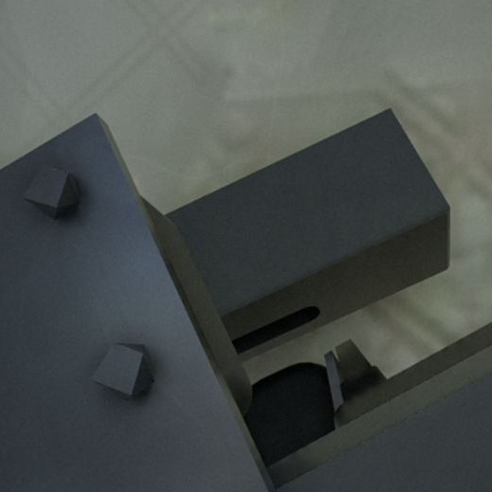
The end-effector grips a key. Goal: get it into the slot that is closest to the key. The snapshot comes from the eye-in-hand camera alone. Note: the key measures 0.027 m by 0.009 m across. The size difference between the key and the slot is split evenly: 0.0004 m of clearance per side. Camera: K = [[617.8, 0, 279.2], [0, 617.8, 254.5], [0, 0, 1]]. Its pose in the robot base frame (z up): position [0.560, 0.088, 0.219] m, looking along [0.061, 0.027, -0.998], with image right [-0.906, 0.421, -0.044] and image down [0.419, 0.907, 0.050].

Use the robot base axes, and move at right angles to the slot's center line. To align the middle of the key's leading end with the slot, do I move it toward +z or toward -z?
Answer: +z

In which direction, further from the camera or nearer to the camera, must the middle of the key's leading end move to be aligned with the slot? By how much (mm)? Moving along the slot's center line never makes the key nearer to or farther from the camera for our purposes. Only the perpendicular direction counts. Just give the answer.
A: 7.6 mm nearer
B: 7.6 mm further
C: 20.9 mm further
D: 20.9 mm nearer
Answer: A

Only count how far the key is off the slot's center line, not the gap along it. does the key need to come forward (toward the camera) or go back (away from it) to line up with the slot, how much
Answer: forward, 7.6 mm

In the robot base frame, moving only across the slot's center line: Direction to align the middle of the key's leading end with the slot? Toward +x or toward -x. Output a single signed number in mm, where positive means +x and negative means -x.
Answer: -1.7

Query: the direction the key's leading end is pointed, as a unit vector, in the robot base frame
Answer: [0.03, -0.92, -0.39]

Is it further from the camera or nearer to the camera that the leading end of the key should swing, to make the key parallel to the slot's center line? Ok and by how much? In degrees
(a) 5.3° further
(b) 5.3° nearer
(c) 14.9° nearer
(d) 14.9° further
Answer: a

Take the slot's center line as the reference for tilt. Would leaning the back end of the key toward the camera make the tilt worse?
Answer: No

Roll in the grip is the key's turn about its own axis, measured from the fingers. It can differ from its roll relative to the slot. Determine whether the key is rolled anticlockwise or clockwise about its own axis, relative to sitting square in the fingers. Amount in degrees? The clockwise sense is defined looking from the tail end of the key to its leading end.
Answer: Clockwise, 5.4°

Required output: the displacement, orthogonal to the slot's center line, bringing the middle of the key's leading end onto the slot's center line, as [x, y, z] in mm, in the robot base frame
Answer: [-1.7, -3.5, 6.5]

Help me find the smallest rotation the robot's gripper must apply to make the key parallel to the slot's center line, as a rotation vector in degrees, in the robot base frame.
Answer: [6, 1, -1]

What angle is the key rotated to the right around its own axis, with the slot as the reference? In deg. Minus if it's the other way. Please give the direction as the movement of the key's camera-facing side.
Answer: 3.7

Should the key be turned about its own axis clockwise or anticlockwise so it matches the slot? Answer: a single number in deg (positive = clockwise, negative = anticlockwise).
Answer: -3.7

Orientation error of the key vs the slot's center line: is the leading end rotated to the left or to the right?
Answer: Left

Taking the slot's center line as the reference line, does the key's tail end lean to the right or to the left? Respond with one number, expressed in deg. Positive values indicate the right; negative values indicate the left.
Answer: 2.3

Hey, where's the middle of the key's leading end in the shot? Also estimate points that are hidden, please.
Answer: x=276, y=372

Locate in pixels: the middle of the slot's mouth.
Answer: x=264, y=334

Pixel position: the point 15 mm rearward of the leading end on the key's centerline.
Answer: x=302, y=432

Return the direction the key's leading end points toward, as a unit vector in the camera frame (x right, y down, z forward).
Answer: [-0.39, -0.84, 0.36]

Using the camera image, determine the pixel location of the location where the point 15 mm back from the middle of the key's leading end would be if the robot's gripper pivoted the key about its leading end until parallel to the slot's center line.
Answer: x=299, y=433

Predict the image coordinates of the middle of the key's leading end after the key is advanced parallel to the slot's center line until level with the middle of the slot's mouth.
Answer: x=266, y=345
